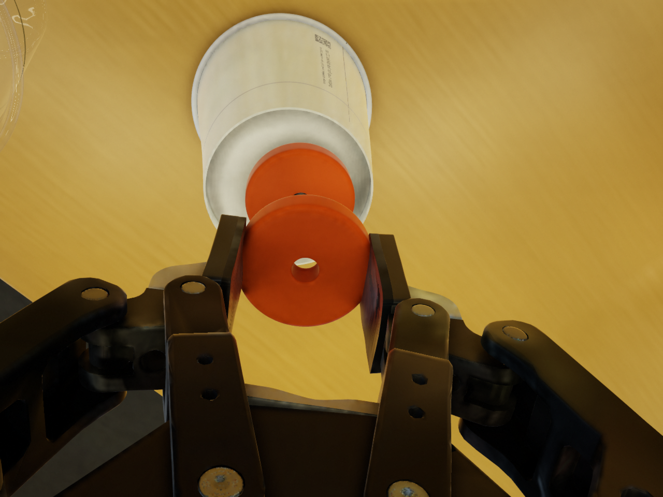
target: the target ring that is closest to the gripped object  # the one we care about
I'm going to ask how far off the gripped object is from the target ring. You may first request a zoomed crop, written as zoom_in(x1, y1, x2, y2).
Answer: zoom_in(130, 70, 400, 340)
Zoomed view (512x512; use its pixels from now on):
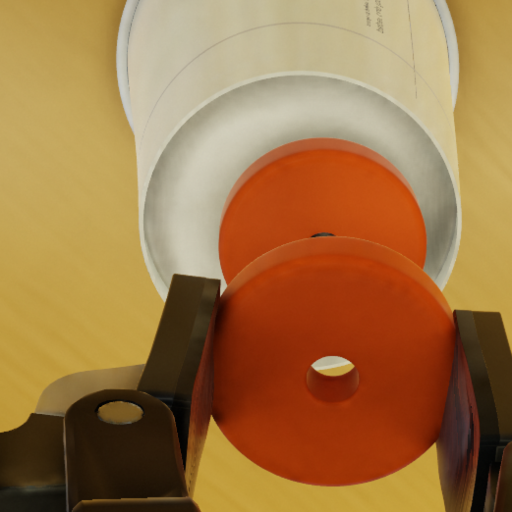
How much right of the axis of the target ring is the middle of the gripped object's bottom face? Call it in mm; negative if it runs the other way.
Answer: -0.2
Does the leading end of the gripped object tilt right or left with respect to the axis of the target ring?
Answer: Right
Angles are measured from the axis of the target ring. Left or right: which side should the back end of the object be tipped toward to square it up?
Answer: Right
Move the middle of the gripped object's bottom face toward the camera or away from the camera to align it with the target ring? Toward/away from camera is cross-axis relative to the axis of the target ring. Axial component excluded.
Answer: Away
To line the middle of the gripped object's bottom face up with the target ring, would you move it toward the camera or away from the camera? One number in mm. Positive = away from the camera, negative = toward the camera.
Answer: +2.0
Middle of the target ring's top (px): [323, 252]
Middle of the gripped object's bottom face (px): [333, 349]
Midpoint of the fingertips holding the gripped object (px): [332, 354]
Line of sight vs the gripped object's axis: 27°
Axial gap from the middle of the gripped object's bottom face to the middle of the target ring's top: 40.7 mm
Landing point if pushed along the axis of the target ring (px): [321, 242]
